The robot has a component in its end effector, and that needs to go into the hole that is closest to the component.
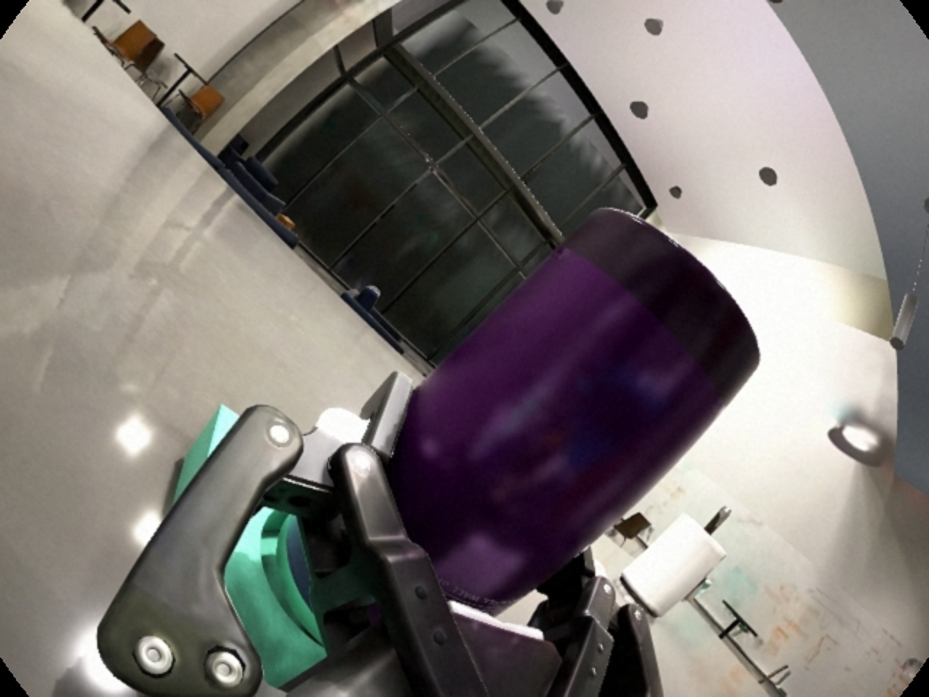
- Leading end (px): (367, 577)
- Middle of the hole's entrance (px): (346, 577)
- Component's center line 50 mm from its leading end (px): (442, 518)
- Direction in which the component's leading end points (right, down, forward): [-0.66, 0.72, 0.23]
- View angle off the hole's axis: 52°
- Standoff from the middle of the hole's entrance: 9.0 mm
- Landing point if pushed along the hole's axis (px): (354, 587)
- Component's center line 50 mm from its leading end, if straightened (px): (451, 508)
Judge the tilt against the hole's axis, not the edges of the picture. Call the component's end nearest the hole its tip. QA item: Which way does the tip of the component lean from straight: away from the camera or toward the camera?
The tip leans 12° away from the camera.
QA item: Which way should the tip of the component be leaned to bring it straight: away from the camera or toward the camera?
The tip should be leaned 12° toward the camera.
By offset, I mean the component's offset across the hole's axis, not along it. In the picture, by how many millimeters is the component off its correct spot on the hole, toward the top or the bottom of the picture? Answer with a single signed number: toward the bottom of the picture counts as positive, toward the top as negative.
+5.6 mm
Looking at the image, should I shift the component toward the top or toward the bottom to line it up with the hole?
Shift it toward the top of the image.
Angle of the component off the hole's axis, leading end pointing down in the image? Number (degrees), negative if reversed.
-1
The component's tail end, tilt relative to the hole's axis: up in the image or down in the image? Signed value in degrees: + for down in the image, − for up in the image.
1
